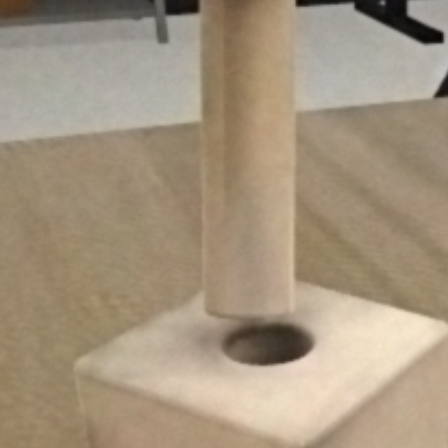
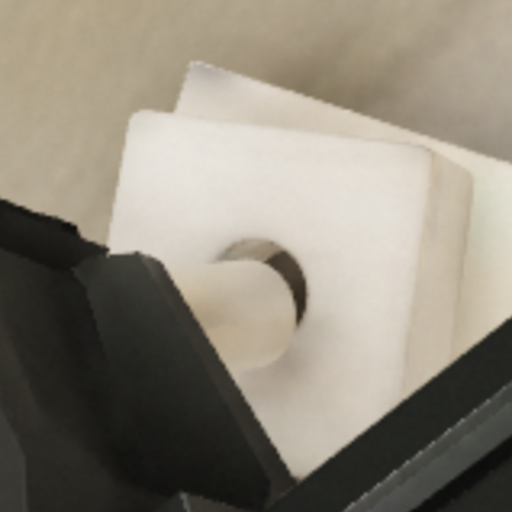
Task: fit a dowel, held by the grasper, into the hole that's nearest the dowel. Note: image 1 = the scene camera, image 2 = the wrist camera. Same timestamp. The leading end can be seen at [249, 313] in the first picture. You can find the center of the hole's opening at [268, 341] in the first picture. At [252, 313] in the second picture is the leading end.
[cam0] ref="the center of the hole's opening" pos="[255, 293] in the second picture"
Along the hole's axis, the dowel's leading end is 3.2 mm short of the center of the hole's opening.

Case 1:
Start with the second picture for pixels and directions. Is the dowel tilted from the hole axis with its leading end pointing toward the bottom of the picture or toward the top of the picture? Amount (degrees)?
5° up

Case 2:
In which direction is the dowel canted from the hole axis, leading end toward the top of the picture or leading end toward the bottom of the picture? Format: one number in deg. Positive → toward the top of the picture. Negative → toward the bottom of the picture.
5

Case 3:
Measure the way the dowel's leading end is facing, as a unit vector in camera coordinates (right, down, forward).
[0.55, 0.14, 0.83]

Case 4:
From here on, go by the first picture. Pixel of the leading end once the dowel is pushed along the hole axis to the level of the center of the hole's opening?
[251, 340]

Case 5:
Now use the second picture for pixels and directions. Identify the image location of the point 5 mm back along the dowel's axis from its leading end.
[223, 317]

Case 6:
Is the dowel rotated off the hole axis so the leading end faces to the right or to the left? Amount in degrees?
17° right

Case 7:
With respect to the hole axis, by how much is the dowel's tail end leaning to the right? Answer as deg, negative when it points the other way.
-17

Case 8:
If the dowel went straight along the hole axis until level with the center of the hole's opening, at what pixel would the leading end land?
[260, 313]

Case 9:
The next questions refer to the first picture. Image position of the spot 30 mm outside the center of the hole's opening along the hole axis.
[247, 54]

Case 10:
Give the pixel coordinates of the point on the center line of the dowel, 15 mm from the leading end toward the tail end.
[248, 168]

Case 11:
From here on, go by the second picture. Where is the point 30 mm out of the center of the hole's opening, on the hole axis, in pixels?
[165, 284]

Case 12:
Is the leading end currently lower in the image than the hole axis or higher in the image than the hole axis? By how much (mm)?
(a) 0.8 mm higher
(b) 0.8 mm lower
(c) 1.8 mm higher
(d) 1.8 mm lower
d

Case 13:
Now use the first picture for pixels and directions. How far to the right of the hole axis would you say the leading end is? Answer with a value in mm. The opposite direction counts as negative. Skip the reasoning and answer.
-1.8

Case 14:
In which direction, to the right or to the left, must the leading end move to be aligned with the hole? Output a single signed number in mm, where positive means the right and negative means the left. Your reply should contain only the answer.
1.8

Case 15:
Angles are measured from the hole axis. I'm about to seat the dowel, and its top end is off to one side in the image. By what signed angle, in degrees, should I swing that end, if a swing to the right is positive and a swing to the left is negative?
-4°
